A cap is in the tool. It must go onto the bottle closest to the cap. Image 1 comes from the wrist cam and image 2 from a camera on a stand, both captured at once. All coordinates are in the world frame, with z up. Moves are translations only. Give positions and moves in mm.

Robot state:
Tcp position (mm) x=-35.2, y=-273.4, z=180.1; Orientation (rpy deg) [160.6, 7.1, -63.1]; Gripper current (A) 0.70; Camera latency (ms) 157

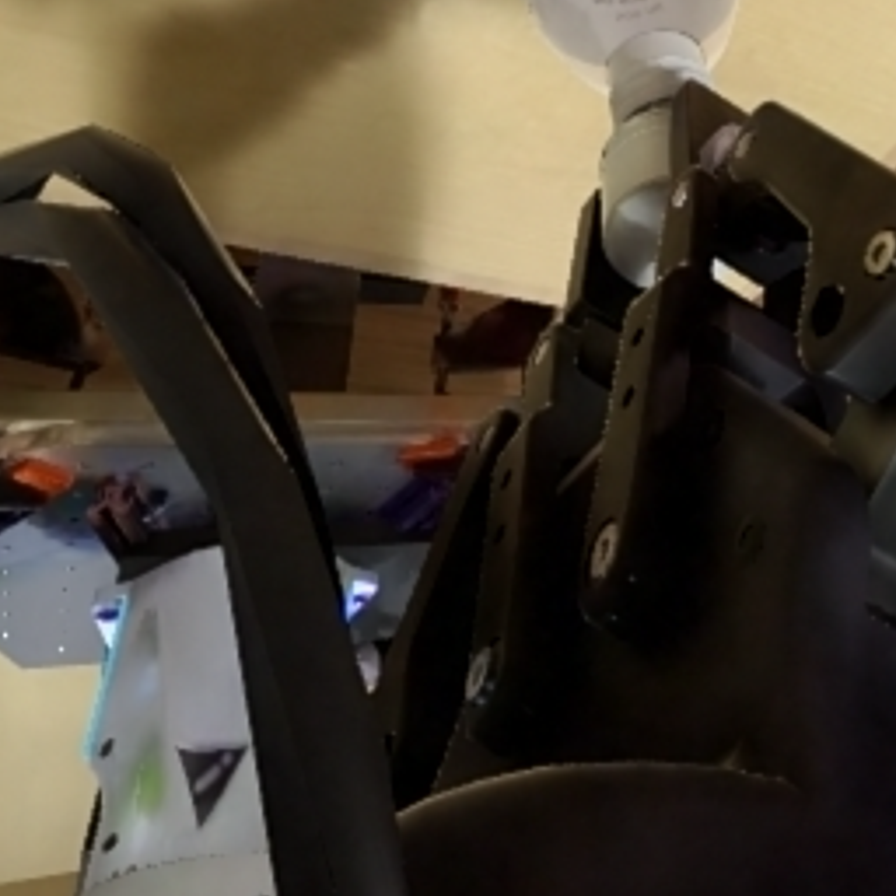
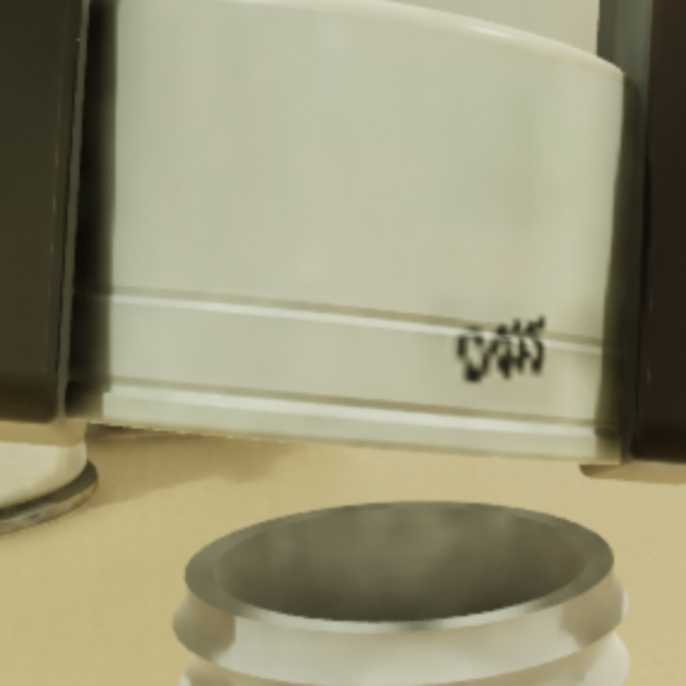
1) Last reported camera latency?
157 ms

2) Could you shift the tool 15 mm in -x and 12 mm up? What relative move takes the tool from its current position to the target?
x=-15.0, y=0.0, z=12.0
